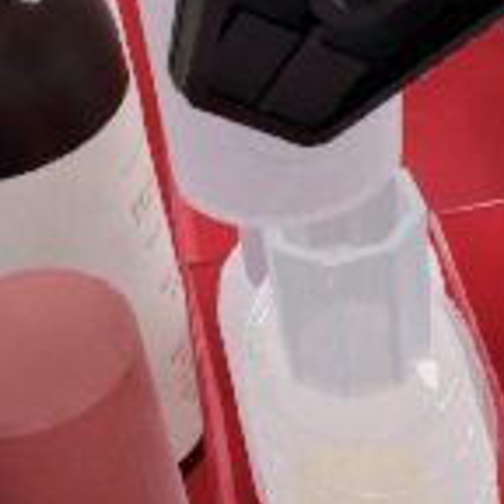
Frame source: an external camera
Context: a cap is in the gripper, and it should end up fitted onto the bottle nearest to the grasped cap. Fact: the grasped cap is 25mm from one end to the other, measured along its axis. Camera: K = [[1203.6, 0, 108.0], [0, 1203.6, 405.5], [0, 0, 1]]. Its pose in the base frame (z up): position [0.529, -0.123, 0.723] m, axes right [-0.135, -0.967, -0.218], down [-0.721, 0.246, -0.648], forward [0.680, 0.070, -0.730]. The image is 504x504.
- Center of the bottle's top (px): (340, 208)
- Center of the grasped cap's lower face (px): (285, 156)
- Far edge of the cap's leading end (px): (279, 94)
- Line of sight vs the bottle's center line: 50°
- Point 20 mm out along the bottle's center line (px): (323, 33)
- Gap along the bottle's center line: 9.7 mm
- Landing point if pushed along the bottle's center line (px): (296, 234)
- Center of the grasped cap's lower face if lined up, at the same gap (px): (332, 129)
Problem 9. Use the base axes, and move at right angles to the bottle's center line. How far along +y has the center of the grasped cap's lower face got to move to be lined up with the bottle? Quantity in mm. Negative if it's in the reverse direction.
-5.1
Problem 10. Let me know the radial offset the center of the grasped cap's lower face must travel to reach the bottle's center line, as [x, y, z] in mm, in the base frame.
[2.1, -5.1, 0.0]
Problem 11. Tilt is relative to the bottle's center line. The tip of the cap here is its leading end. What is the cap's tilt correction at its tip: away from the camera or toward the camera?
The tip needs 2° away from the camera.
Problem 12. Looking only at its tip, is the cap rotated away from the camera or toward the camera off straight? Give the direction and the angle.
Toward the camera, 2°
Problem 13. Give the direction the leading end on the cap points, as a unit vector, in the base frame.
[-0.03, 0.03, -1.00]
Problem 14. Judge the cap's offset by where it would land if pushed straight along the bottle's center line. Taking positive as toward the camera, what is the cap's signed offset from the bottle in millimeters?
+3.0 mm
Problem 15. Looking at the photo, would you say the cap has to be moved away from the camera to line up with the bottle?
Yes
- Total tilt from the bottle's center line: 3°
